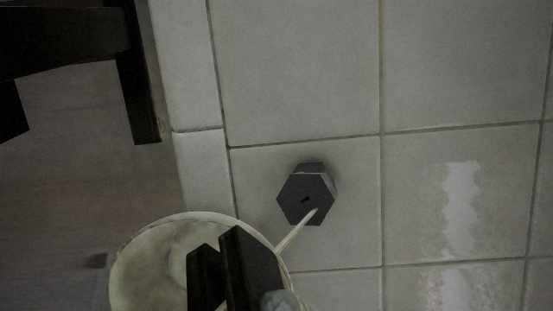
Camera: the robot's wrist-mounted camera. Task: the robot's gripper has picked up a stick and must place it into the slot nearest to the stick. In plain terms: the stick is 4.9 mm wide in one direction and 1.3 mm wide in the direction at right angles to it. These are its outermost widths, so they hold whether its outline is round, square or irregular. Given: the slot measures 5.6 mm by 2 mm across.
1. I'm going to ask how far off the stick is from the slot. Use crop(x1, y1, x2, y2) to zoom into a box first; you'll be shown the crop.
crop(270, 170, 370, 270)
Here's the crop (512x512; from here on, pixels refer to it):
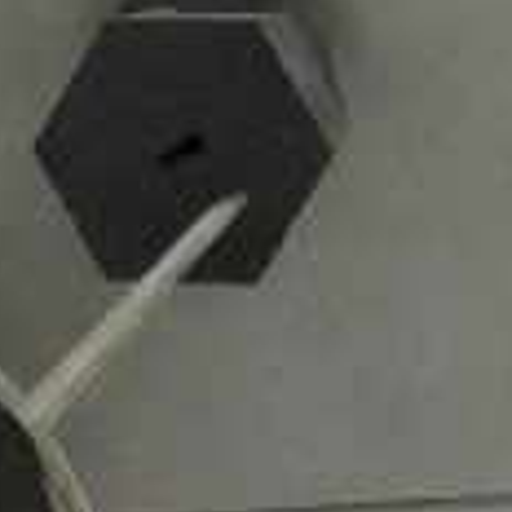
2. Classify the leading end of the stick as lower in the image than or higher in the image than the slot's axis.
Lower
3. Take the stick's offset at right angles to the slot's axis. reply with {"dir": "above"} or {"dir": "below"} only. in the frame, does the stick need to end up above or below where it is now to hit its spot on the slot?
{"dir": "above"}
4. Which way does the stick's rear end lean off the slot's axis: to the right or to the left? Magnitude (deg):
3.6° left
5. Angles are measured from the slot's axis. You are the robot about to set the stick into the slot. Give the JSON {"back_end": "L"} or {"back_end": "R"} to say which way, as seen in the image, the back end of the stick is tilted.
{"back_end": "L"}
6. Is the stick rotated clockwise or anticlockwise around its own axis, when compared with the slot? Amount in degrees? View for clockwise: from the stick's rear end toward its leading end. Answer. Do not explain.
1.3° clockwise
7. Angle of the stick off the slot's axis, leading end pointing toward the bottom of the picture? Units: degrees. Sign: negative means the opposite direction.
-3.8
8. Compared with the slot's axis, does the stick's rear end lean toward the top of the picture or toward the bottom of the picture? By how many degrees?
3.8° down
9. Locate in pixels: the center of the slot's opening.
[180, 151]
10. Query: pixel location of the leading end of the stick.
[227, 205]
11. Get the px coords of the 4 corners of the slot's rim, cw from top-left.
[156, 155], [197, 132], [205, 147], [164, 170]
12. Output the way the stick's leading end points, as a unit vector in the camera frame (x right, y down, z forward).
[0.25, -0.05, 0.97]
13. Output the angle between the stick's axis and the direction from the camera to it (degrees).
13.7
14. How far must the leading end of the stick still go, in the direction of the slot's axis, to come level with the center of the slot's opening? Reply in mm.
Hard to tell when looking along the axis: about 1 to 28 mm. A look from the side would help.
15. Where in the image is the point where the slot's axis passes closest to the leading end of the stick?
[175, 155]
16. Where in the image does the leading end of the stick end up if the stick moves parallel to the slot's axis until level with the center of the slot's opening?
[231, 201]
